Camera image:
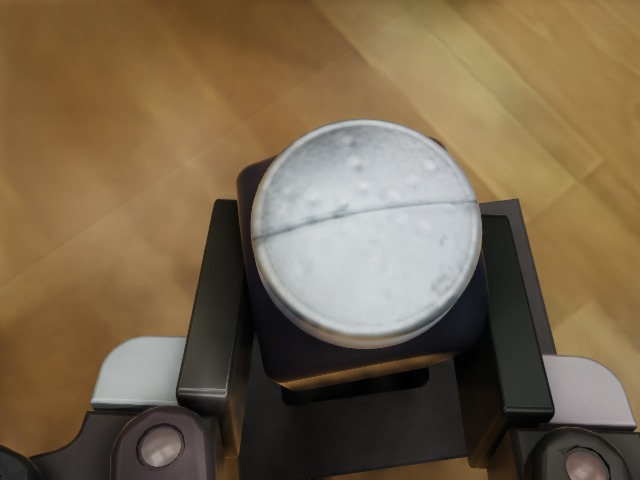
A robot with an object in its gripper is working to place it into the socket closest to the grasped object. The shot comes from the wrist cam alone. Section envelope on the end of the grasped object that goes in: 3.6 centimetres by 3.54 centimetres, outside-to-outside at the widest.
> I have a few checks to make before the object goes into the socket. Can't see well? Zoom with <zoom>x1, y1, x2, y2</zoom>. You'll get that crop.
<zoom>190, 90, 570, 470</zoom>
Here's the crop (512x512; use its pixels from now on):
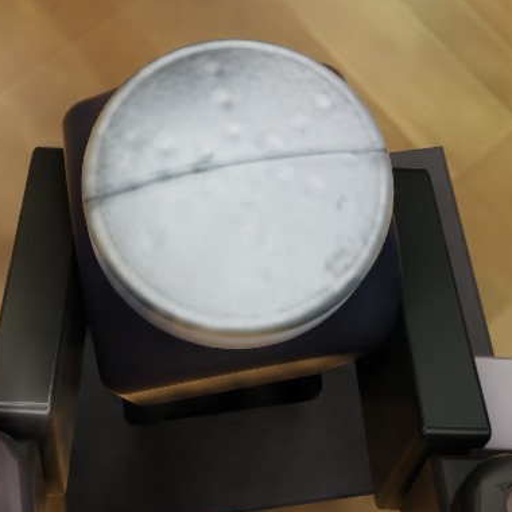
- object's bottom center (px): [212, 290]
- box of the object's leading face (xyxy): [98, 180, 331, 409]
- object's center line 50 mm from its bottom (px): [237, 220]
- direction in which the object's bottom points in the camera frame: [-0.02, 0.27, 0.96]
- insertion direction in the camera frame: [0.00, 0.29, 0.96]
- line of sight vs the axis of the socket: 9.3°
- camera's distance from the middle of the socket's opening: 15.5 cm
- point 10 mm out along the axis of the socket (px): [208, 301]
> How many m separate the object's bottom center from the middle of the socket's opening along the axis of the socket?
Can't tell exactly when looking along the axis: probably 0.0000 to 0.0150 m. A side view would settle it.
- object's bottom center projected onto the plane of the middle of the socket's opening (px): [209, 302]
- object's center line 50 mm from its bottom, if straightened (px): [229, 212]
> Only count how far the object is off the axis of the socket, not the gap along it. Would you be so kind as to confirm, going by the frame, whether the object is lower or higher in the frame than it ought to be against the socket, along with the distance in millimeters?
Higher, 1.6 mm
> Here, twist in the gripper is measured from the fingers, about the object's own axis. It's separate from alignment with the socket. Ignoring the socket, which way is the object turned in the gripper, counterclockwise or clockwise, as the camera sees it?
It's turned counterclockwise in the gripper.
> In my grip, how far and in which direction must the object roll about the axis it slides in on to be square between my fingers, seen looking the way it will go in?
12.5° clockwise
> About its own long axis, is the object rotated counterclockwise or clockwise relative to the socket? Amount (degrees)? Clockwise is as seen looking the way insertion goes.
counterclockwise, 2.6°
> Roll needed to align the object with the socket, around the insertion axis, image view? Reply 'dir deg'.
cw 2.6
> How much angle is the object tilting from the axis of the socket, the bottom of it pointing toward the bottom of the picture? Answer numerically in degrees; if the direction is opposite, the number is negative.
-1.1
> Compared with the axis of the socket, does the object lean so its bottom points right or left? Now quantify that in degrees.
left, 1.1°
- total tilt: 1.6°
